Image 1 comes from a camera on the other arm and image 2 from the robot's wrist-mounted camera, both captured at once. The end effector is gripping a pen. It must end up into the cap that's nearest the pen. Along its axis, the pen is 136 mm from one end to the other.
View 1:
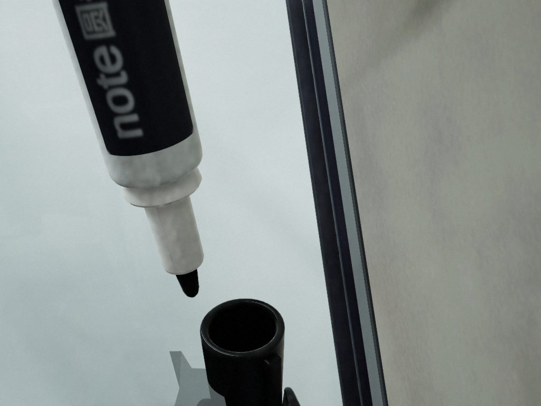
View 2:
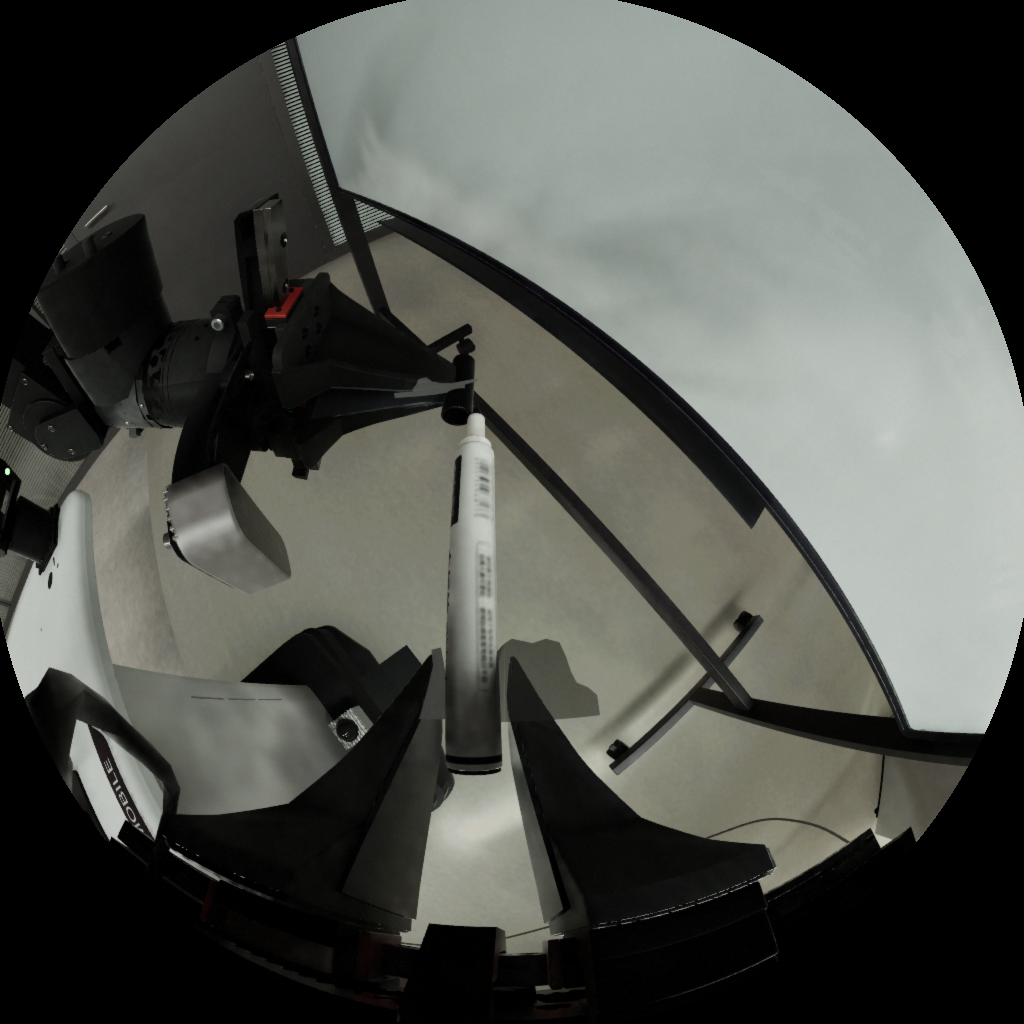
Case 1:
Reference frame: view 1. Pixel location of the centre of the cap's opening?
(242, 325)

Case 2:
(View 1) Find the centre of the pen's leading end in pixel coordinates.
(193, 295)

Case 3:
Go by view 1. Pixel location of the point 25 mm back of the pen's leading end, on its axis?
(159, 173)

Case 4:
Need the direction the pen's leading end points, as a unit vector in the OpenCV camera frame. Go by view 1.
[0.15, 0.85, 0.50]

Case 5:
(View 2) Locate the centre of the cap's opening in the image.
(456, 416)

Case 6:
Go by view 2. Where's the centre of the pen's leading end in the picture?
(476, 406)

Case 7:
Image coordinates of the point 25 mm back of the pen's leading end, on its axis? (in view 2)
(475, 450)

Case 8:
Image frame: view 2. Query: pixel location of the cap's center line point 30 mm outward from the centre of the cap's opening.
(450, 474)

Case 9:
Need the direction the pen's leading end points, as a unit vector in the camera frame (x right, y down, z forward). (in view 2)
[-0.04, -0.86, 0.51]

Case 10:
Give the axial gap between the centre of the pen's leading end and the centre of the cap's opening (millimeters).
0.1

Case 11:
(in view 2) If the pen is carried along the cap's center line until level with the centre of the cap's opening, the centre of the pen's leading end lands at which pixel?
(476, 406)

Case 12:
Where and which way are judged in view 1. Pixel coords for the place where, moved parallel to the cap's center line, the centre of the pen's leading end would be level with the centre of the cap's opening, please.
(193, 296)

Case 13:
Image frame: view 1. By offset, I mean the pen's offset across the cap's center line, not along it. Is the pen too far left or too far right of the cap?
left

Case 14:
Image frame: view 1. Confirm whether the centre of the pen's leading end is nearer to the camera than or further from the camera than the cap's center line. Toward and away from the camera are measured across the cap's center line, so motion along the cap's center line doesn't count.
Further

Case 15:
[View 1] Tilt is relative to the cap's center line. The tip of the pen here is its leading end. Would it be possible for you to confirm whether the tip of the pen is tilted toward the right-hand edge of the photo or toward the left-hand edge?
It is tilted toward the right-hand edge.

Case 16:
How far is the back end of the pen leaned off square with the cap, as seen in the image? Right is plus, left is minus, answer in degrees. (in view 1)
-8°

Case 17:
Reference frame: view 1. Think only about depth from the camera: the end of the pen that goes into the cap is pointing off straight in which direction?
Toward the camera

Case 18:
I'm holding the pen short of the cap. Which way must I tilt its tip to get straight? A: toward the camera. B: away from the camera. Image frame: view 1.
B

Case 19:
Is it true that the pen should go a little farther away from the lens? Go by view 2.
Yes

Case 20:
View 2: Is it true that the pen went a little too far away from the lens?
No
